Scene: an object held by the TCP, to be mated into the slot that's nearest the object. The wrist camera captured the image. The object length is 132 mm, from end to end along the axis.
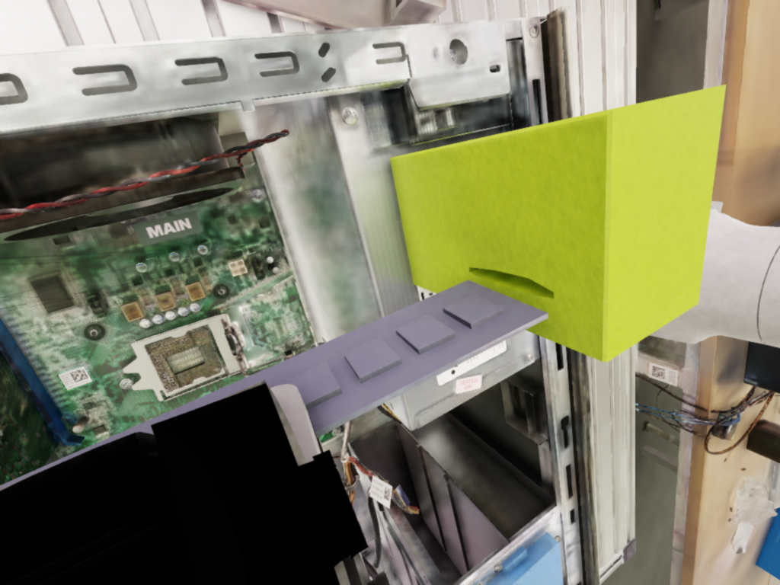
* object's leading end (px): [502, 296]
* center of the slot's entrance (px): [505, 280]
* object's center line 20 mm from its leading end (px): [436, 327]
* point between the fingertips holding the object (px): [254, 465]
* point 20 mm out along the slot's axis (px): [446, 305]
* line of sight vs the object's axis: 57°
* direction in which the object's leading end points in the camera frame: [0.89, -0.37, 0.28]
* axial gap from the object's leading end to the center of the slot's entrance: 0.0056 m
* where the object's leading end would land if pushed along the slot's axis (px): [518, 288]
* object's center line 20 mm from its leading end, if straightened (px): [439, 324]
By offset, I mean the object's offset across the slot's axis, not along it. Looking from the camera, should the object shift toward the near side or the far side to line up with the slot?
Far side
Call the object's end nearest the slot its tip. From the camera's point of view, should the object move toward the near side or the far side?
Toward the far side.
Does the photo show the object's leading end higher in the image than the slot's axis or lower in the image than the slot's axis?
lower
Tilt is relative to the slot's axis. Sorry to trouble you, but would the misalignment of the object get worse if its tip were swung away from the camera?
No
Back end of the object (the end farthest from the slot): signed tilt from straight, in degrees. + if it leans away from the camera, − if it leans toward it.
6°
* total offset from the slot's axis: 0.0046 m
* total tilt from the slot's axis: 6°
